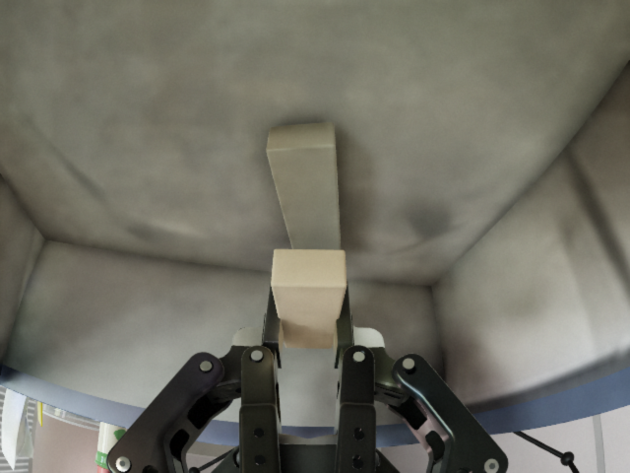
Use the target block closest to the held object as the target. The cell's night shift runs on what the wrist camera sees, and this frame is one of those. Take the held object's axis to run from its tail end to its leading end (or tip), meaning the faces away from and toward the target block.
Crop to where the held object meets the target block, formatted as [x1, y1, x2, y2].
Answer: [160, 60, 480, 380]
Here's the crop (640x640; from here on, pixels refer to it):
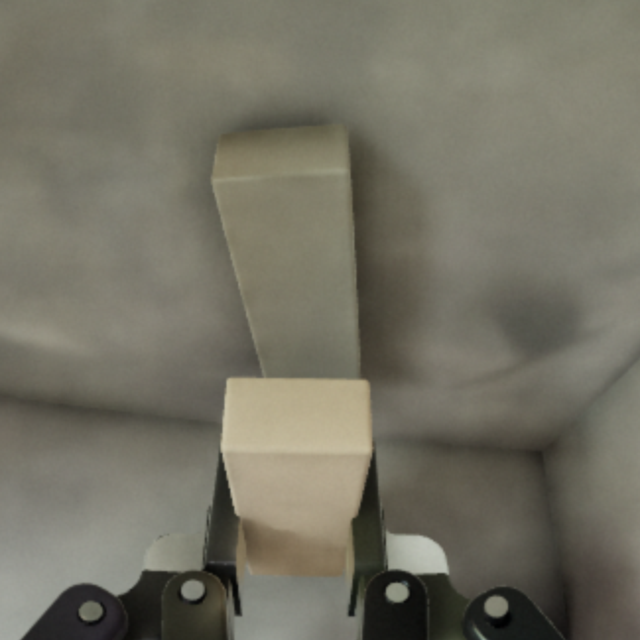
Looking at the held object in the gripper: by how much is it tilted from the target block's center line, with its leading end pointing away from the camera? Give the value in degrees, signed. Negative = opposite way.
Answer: 1
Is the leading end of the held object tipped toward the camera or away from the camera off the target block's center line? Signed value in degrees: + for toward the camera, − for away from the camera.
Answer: -1
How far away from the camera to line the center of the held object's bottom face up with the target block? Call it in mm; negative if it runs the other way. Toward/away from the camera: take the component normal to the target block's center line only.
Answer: -22.1
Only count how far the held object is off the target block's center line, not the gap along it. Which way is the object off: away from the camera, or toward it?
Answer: away
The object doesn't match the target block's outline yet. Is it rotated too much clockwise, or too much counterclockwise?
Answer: It's rotated too much clockwise.
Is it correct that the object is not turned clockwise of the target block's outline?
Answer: No
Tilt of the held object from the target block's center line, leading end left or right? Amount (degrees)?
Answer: 0 degrees
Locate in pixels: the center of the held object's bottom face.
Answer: (297, 469)
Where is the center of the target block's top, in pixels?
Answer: (300, 306)
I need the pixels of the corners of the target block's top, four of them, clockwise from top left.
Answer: (207, 178), (352, 168), (362, 393), (266, 396)
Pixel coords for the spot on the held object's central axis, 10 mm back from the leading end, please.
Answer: (296, 510)
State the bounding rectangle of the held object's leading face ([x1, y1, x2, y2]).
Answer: [226, 374, 369, 527]
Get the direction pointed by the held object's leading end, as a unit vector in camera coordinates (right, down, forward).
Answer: [0.01, -0.81, 0.58]
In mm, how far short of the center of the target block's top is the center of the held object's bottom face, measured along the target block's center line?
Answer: 28.2 mm
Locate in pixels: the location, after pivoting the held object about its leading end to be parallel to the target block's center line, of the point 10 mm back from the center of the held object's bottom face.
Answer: (296, 511)
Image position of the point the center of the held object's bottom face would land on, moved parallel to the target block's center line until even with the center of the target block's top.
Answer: (299, 363)
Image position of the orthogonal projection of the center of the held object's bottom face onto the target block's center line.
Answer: (298, 421)
